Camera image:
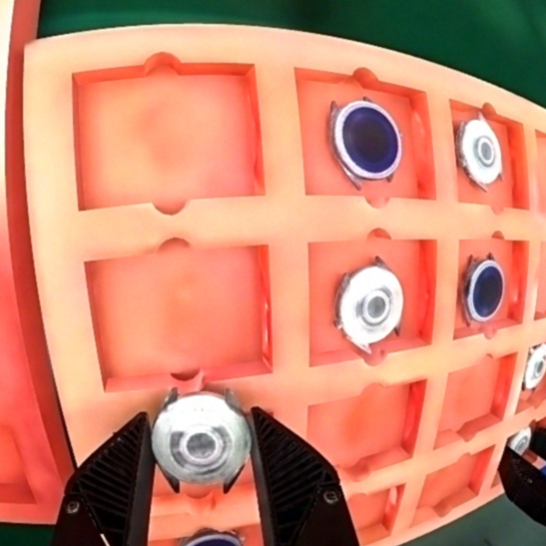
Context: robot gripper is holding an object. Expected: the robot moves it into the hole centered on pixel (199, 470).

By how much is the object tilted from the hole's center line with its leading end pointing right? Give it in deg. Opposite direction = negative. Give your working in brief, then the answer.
Leading end at (201, 436)
10 mm back along its center line: (201, 445)
If it were straight, that would be at (204, 449)
The difference has a component of 2.8 px left
At about 2.46 px/mm, that's 2.8 / 2.46 = 1.1 mm
Its tail end leans asin(1.1 / 10) = 6° that way, so its leading end points right
Answer: 6
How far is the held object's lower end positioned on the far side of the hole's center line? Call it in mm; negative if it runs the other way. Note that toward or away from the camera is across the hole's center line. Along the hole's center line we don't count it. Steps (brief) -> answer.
Leading end at (201, 436), hole at (199, 470)
Gap along the axis ≈ 18.0 mm
Pushed straight in, it lands at (195, 415)
Its miss has a component of 54.0 px closer to the camera
Scale that way ≈ 1.61 px/mm
Offset = 54.0 / 1.61 = 33.5 mm
Answer: -33.5
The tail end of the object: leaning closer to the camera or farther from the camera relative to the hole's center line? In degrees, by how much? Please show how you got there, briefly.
If it were straight, the object would be seen about 35° from end-on
It's seen about 23° from end-on
Its tail end leans 35 - 23 = 12° closer to the camera, so its leading end points farther from the camera
Answer: Closer, 12°
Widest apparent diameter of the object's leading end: 96 px
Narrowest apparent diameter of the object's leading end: 87 px
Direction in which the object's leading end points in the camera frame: [-0.01, -0.06, 1.00]
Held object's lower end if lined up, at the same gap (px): (204, 492)
